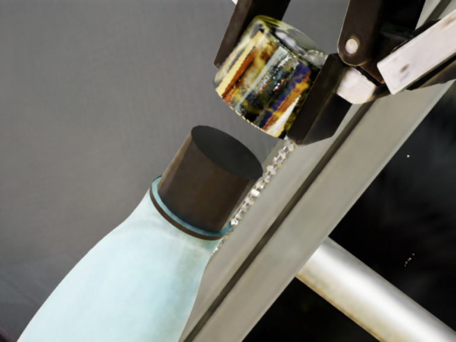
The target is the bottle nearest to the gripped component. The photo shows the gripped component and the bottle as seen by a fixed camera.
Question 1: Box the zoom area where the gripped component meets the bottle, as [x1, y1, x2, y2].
[120, 0, 360, 240]
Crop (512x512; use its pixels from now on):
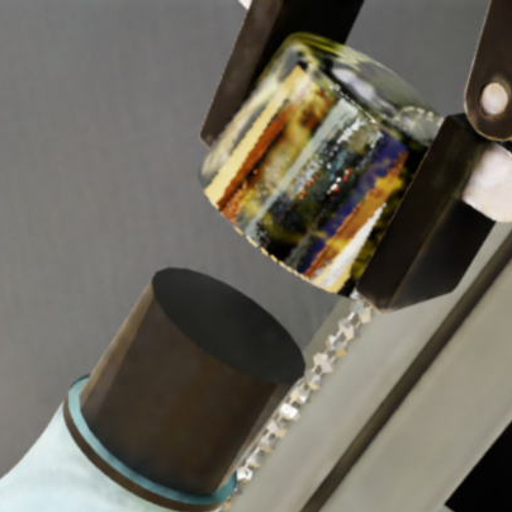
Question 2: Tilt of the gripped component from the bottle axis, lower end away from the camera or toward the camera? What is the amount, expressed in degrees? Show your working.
If it were straight, the gripped component would be seen about 72° from end-on
It's seen about 74° from end-on
Its tail end leans 74 - 72 = 2° away from the camera, so its lower end points toward the camera
Final answer: toward, 2°
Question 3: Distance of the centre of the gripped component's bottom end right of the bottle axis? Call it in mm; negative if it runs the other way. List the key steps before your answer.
Lower end at [285, 230], bottle at [230, 323]
Gap along the axis ≈ 20.9 mm
Pushed straight on, it lands at [226, 319]
Its miss has a component of 5.1 px left
Scale that way ≈ 5.37 px/mm
Offset = 5.1 / 5.37 = 0.9 mm
Final answer: -0.9
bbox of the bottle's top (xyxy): [151, 267, 307, 382]
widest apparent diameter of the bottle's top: 179 px
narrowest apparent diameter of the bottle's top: 69 px
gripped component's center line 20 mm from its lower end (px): [352, 141]
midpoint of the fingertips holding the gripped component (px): [316, 220]
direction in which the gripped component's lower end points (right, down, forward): [-0.56, 0.73, 0.38]
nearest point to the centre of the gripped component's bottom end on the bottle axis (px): [289, 233]
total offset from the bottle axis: 1.0 mm
